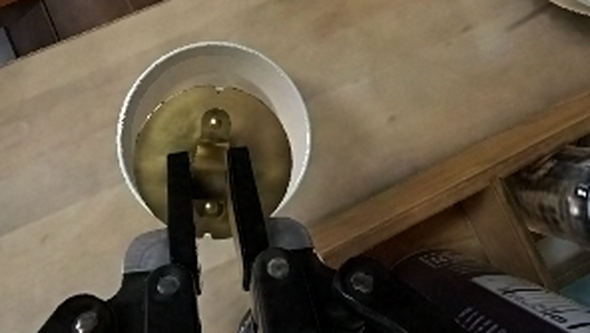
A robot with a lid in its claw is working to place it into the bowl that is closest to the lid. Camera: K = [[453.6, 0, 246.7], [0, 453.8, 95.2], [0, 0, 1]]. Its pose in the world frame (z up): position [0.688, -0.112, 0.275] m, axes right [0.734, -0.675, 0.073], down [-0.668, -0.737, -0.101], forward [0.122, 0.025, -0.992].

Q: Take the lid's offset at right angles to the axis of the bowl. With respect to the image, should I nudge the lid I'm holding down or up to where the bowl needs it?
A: up

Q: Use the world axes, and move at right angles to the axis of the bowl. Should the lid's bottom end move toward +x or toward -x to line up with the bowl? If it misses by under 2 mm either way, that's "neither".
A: +x

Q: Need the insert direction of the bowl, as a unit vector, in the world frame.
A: [0.00, 0.00, -1.00]

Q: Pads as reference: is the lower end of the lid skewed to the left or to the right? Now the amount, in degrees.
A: 6.4° right

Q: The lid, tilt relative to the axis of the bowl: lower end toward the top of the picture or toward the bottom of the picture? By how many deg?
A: 12.1° up

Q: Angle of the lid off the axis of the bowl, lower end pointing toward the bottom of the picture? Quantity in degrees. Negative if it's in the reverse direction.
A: -12.1

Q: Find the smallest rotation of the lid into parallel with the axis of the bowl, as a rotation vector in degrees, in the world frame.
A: [-7, 10, 0]

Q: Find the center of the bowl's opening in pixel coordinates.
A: (215, 136)

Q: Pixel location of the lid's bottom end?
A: (213, 163)

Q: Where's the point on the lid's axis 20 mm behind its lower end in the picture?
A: (210, 178)

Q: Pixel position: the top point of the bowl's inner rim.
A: (216, 44)

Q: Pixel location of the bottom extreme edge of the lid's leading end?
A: (213, 239)

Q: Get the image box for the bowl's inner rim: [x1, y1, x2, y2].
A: [121, 45, 307, 231]

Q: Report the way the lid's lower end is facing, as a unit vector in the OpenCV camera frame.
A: [-0.04, -0.11, 0.99]

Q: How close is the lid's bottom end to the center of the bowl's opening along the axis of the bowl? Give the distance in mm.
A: Unclear when looking along the axis: roughly 28 to 50 mm. A look from the side would settle it.

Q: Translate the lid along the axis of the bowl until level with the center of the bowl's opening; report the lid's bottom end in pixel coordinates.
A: (213, 159)

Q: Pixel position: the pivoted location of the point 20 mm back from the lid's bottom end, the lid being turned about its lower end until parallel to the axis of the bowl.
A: (213, 166)
